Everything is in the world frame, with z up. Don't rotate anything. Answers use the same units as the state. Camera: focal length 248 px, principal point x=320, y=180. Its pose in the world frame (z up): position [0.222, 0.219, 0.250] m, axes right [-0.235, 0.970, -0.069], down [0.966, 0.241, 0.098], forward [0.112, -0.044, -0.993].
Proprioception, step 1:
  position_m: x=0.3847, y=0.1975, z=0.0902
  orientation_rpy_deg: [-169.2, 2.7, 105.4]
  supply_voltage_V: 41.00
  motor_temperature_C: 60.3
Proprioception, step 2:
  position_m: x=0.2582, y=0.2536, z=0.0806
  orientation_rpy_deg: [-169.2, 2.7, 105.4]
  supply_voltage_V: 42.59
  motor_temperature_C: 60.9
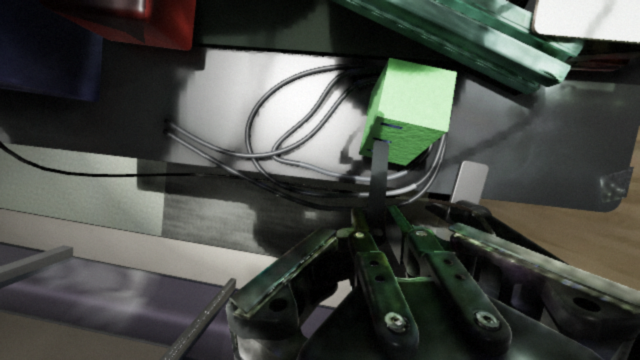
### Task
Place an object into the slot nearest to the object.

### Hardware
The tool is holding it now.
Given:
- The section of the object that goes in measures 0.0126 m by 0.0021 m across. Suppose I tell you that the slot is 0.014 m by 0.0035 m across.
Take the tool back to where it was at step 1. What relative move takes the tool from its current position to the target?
x=0.1265, y=-0.0561, z=0.0096
